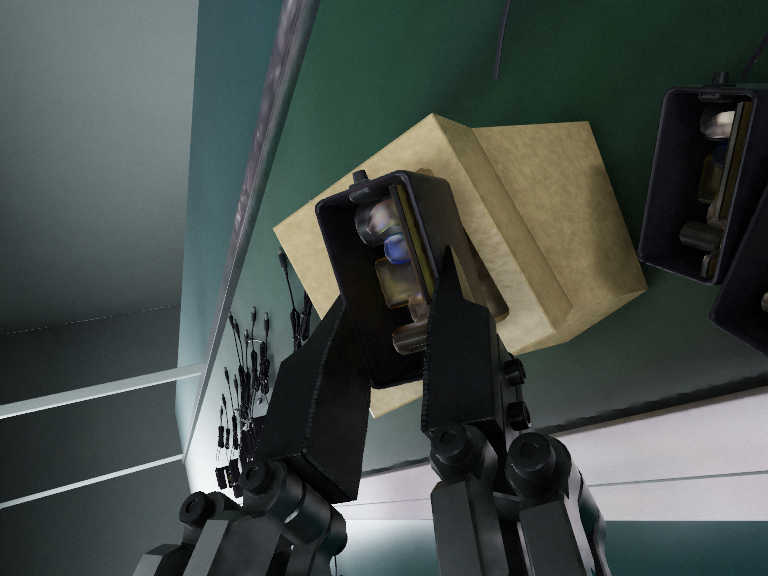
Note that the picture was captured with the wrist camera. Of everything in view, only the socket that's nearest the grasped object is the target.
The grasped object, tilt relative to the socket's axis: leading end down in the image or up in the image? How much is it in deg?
0°

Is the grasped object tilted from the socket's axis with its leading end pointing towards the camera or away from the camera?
Away

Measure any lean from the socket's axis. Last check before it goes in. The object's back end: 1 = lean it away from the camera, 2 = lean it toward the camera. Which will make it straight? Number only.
1

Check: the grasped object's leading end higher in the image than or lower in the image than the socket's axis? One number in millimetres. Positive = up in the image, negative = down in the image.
-2

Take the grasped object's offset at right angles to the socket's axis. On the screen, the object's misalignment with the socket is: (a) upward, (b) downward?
(b) downward

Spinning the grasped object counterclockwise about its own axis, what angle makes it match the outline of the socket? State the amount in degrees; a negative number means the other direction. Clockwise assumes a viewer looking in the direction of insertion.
12

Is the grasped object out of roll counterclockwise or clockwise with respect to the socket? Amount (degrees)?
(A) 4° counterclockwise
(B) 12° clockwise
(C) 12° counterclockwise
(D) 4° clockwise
B

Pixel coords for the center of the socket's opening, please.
[430, 261]

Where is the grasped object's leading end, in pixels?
[432, 268]

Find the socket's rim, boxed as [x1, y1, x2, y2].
[355, 163, 513, 355]

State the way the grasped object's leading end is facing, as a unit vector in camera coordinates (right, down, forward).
[0.35, -0.12, 0.93]

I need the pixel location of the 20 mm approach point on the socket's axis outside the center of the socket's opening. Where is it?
[406, 269]

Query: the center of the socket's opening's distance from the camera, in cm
17.5 cm

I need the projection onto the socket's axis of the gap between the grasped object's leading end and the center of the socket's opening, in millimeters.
1

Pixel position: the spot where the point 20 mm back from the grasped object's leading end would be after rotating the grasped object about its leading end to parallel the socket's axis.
[408, 277]

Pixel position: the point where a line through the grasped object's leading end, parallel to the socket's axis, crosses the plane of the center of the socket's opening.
[433, 268]

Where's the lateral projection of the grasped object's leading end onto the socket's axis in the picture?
[429, 261]
